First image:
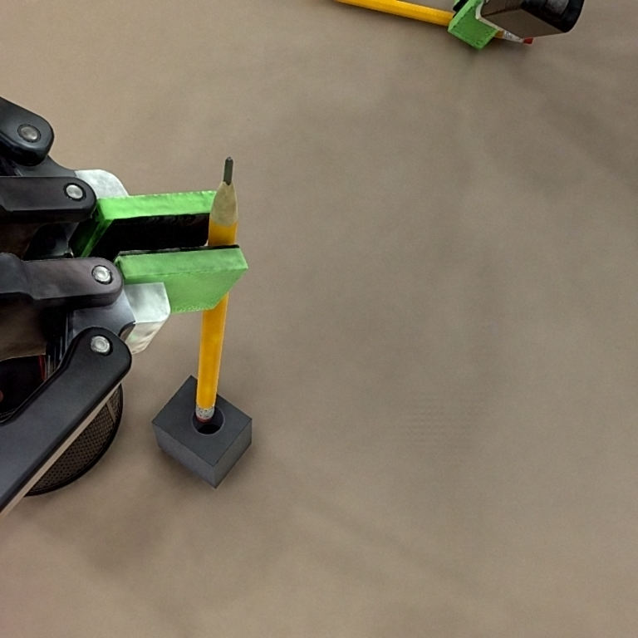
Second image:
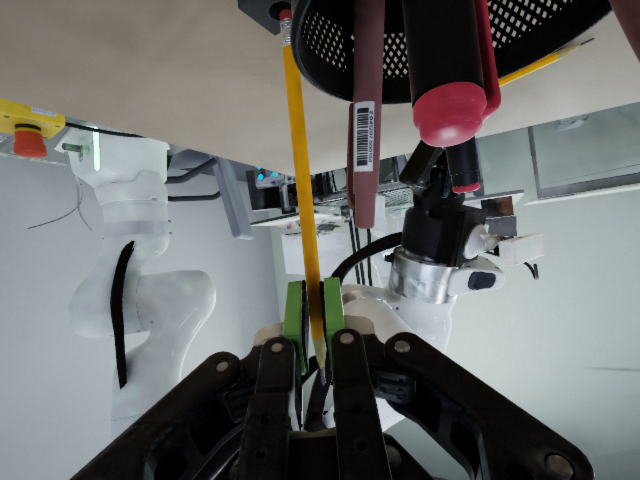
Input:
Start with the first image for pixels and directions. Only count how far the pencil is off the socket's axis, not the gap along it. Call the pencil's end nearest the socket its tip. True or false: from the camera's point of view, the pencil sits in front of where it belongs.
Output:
False

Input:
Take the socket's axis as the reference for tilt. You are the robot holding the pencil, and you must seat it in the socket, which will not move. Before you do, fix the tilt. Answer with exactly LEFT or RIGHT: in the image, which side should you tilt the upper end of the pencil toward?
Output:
LEFT

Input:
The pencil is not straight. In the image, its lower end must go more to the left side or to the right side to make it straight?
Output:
right

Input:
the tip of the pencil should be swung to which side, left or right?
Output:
right

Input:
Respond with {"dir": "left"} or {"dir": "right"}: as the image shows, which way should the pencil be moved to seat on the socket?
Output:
{"dir": "right"}

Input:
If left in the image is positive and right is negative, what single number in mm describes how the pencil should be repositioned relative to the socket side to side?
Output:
-1.1 mm
